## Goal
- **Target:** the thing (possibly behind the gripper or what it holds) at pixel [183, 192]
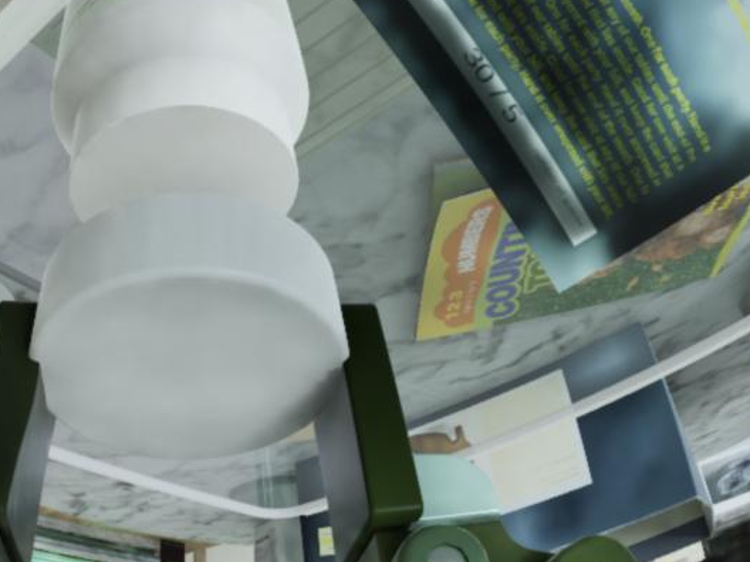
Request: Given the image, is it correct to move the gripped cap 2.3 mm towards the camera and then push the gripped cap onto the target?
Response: Not yet. Tilt the gripped cap's rear end 9° away from the camera, pivoting on its leading end. Then make that move, and guide it straight on.
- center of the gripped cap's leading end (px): (188, 305)
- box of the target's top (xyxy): [69, 106, 298, 260]
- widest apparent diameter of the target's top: 230 px
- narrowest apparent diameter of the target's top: 155 px
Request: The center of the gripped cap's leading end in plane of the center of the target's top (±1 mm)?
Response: no
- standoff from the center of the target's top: 22.2 mm
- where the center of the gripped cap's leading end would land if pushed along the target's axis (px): (184, 201)
